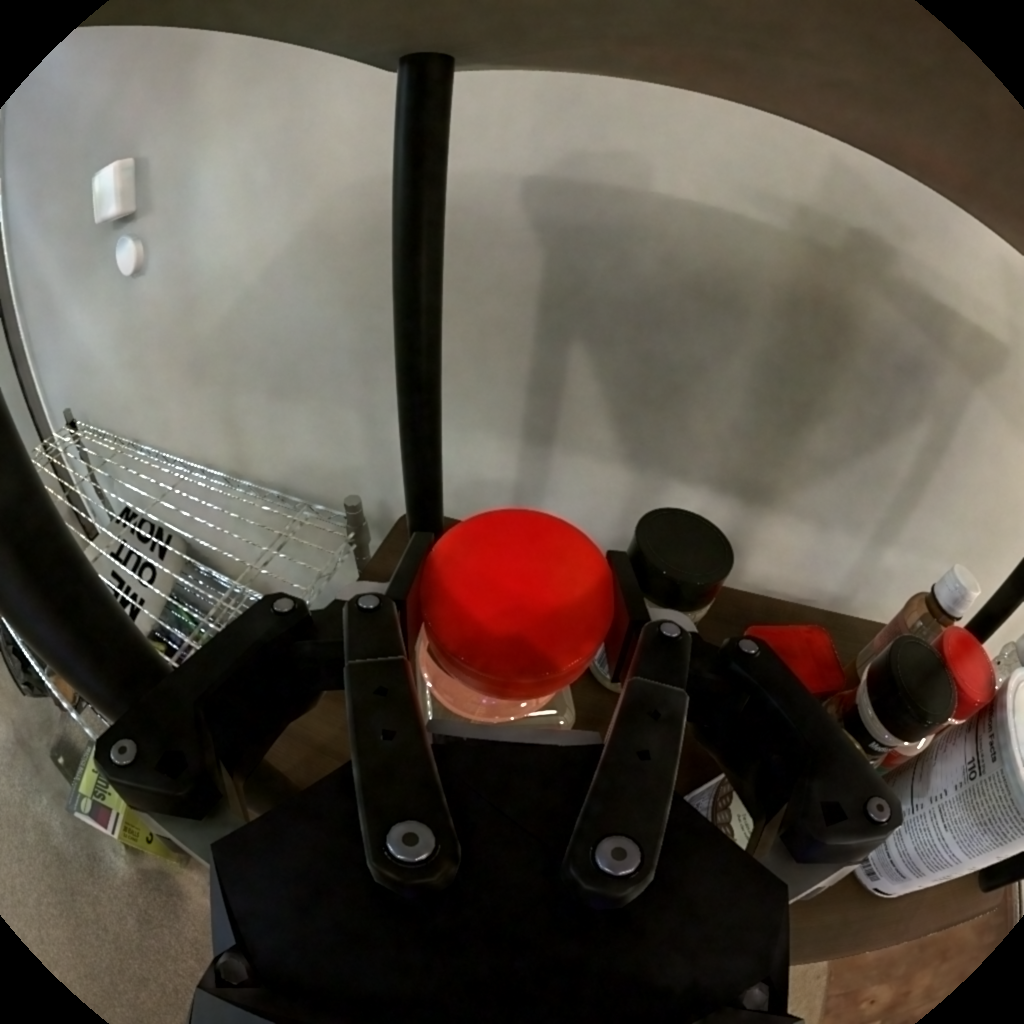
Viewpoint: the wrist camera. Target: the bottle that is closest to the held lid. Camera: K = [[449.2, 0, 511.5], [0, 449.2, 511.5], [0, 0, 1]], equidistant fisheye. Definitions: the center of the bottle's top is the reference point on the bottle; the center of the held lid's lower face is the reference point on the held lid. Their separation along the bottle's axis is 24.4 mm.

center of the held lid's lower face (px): (514, 615)
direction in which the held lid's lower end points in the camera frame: [-0.07, 0.64, 0.76]
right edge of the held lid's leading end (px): (601, 624)
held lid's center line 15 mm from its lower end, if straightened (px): (519, 584)
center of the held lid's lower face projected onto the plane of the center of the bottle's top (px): (508, 655)
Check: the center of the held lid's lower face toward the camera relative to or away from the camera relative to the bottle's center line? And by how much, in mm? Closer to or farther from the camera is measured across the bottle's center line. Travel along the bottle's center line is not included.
0 mm
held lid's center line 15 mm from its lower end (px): (518, 591)
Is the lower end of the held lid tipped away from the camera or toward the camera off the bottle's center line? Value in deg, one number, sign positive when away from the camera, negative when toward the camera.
9
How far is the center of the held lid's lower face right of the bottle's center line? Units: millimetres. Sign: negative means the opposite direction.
5
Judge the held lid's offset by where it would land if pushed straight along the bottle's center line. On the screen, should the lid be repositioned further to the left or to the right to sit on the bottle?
It should be repositioned further to the left.
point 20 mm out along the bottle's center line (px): (496, 620)
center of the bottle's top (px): (493, 652)
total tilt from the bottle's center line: 9°
